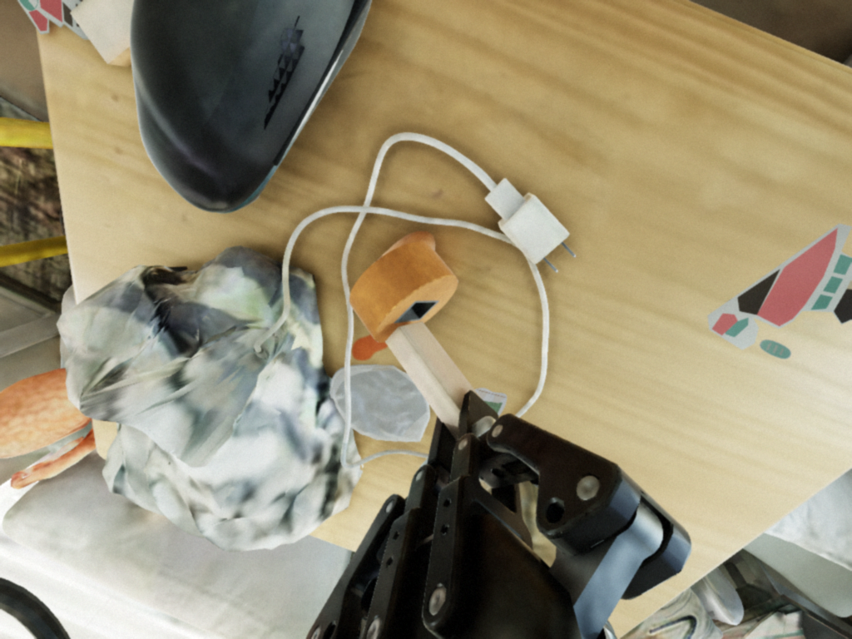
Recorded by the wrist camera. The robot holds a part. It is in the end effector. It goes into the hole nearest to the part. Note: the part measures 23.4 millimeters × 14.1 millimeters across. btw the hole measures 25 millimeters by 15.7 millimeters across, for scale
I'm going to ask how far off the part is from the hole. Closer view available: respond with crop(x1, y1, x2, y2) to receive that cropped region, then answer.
crop(340, 270, 500, 430)
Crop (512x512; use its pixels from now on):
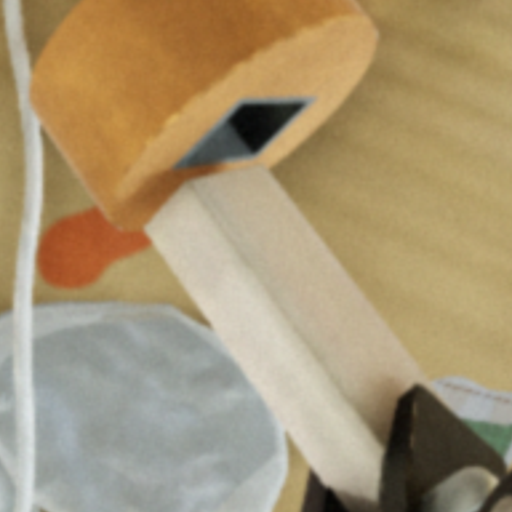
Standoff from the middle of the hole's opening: 5 mm
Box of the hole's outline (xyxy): [183, 102, 307, 163]
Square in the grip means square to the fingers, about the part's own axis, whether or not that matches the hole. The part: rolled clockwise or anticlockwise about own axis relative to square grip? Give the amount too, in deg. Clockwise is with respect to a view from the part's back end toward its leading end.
Anticlockwise, 8 degrees
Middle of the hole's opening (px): (248, 131)
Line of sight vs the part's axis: 73 degrees
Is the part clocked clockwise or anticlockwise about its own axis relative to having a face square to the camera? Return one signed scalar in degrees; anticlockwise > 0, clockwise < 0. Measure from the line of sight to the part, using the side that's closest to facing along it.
35
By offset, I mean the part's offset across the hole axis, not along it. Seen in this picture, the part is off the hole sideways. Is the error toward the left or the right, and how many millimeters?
Toward the left, 13 mm
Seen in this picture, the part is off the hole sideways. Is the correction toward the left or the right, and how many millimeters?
Toward the right, 13 mm
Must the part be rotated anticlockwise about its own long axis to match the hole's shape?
No
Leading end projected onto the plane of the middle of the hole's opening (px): (189, 173)
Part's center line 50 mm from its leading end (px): (373, 424)
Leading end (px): (204, 193)
